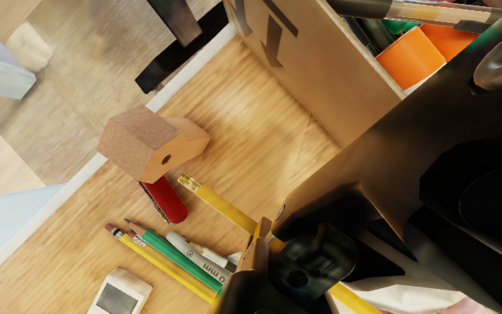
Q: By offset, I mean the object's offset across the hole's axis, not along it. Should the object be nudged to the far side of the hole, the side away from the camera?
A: Yes
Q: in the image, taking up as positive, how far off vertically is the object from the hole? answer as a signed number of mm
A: -2.6 mm
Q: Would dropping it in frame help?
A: No
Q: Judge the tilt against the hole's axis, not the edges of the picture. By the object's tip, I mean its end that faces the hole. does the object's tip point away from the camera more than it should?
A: yes
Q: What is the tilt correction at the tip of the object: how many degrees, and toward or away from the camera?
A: 8° toward the camera
